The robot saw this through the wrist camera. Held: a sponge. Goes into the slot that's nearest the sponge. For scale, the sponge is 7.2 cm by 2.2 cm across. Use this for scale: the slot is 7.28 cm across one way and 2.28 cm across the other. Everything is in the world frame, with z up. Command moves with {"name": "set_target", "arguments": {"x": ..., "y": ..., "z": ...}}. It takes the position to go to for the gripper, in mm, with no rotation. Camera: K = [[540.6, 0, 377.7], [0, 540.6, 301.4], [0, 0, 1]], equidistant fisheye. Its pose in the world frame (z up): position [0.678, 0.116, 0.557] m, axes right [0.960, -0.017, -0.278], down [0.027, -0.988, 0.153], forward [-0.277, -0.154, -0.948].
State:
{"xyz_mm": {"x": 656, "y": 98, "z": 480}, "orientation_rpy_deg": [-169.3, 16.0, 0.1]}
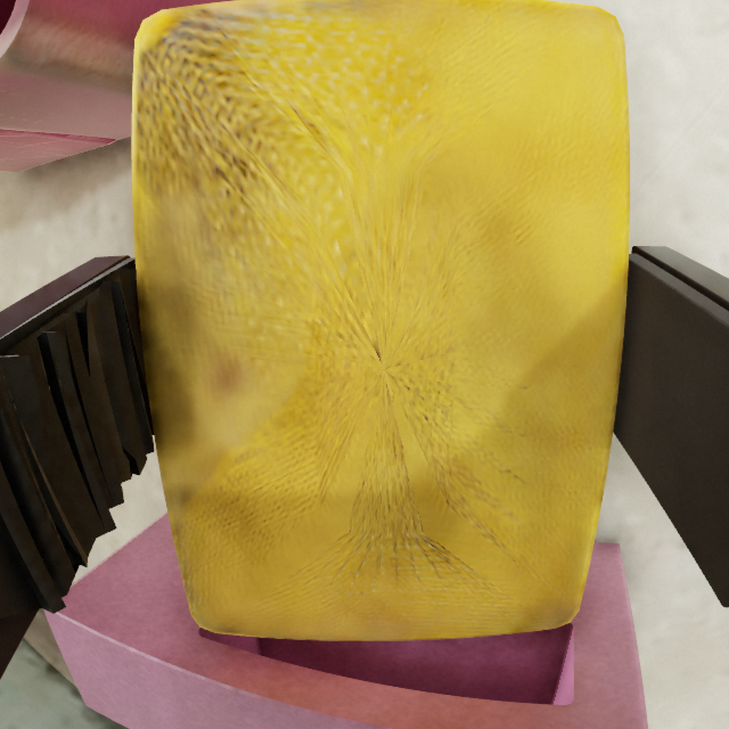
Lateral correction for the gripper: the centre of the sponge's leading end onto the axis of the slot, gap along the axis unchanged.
{"name": "set_target", "arguments": {"x": 657, "y": 98, "z": 485}}
